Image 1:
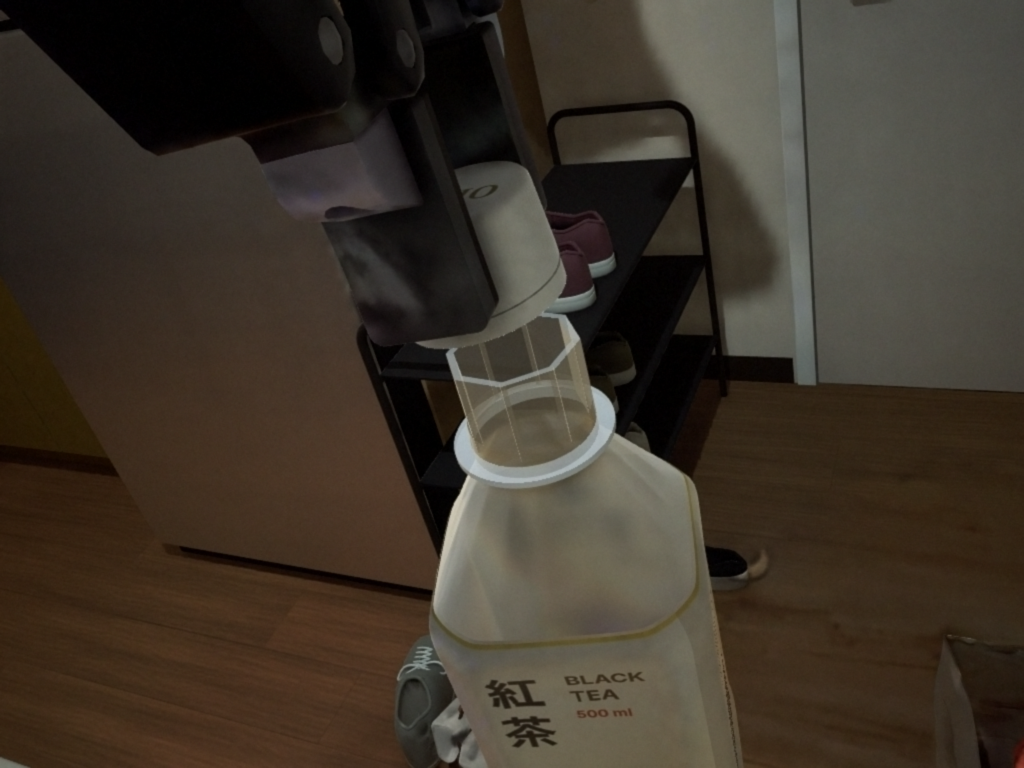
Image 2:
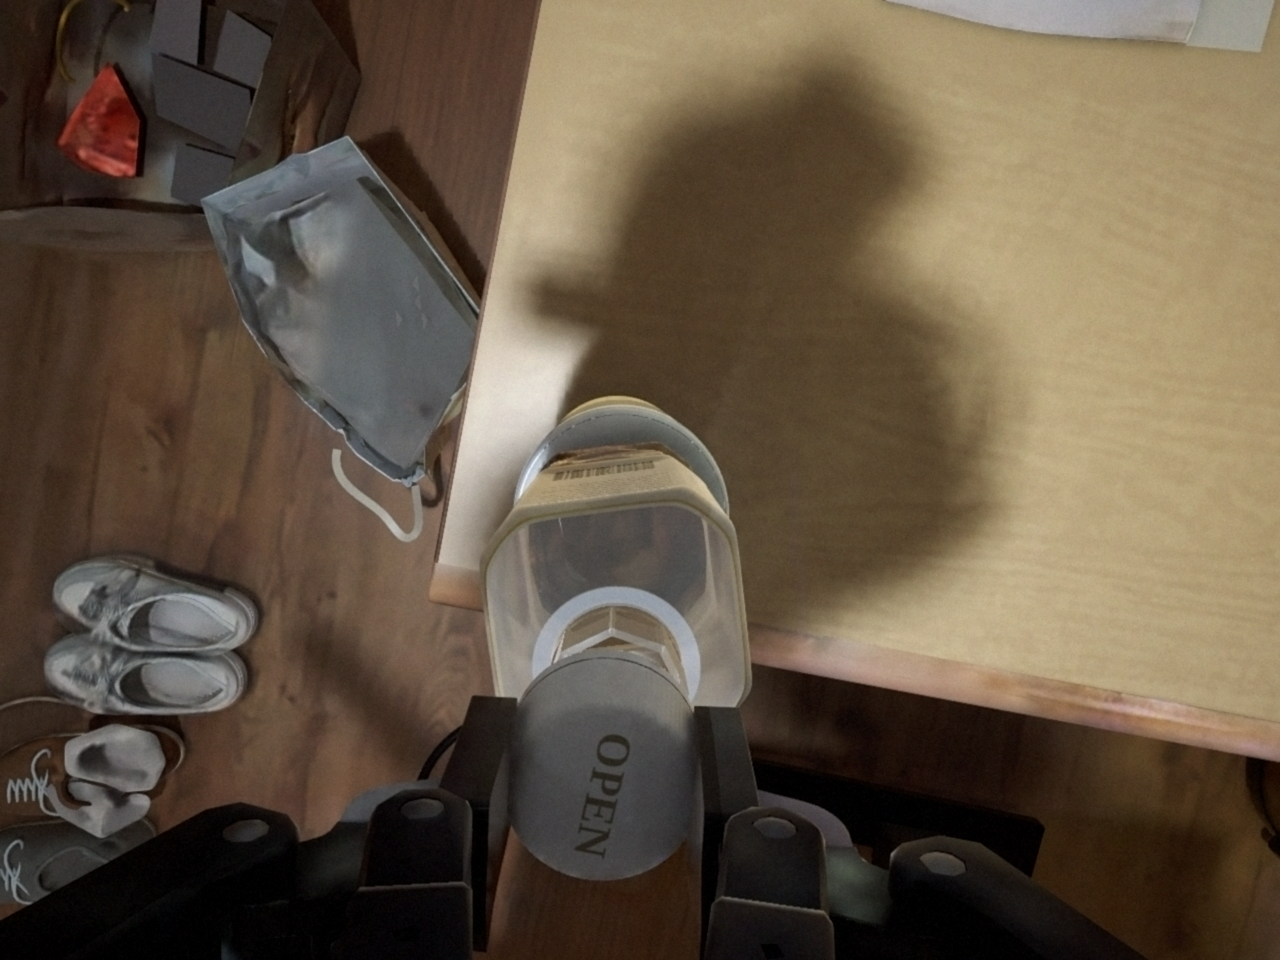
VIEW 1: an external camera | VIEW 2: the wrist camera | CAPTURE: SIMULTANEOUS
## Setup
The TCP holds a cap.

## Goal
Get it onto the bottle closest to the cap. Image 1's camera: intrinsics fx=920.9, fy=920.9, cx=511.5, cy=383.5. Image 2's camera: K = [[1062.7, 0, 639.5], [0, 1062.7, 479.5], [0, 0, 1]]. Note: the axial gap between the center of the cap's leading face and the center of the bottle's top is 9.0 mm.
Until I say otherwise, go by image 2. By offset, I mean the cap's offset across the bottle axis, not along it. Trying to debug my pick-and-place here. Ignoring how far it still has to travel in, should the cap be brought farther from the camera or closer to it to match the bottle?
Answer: Closer
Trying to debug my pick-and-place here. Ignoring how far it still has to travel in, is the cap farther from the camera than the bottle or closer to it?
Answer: Farther
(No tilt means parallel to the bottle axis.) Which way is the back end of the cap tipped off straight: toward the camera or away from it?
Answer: The back end is tipped away from the camera.
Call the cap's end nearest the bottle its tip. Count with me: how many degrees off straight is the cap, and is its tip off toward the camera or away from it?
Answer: 6 degrees, toward the camera.
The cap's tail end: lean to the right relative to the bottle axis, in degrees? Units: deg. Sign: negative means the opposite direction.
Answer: 0
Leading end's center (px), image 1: (486, 301)
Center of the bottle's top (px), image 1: (511, 346)
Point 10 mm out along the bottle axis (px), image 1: (499, 300)
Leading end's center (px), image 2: (604, 735)
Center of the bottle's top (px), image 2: (615, 700)
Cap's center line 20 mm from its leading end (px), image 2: (601, 793)
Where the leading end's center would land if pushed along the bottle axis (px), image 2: (605, 717)
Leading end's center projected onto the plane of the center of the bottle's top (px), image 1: (497, 342)
